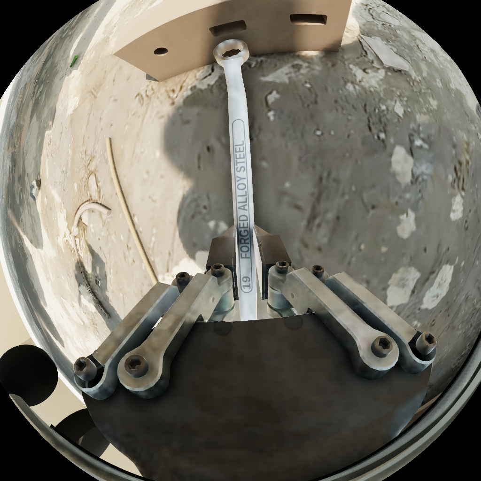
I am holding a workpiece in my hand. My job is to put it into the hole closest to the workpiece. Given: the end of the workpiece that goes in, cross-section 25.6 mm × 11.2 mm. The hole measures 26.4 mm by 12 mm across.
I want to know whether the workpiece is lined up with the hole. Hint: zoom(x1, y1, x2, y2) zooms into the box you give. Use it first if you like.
zoom(160, 10, 300, 150)
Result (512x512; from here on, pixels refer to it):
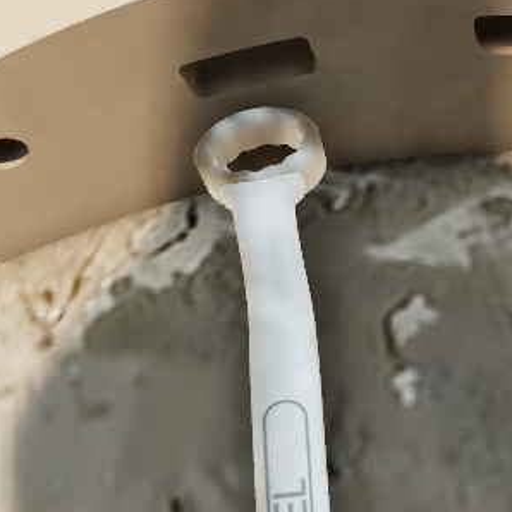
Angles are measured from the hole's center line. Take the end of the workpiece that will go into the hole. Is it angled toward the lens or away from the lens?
Away from the lens
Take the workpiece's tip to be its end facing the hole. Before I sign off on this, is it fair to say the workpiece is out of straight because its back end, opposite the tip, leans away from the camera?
No
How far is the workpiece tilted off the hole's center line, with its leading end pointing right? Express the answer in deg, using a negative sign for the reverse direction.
1
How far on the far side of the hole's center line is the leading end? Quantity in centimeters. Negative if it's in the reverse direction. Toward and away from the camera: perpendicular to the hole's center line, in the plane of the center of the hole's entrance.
1.40
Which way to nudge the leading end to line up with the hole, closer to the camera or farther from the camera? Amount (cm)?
1.40 cm closer
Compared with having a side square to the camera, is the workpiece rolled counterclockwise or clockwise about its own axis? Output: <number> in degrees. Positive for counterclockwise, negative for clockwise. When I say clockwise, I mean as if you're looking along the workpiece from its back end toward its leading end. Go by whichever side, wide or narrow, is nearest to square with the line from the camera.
11
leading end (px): (258, 122)
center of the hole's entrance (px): (248, 67)
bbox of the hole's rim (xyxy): [175, 35, 320, 99]
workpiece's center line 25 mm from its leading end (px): (262, 194)
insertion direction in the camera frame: [-0.06, -0.97, -0.24]
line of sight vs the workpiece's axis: 41°
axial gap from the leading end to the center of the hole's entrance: 0.51 cm
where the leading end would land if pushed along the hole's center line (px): (258, 108)
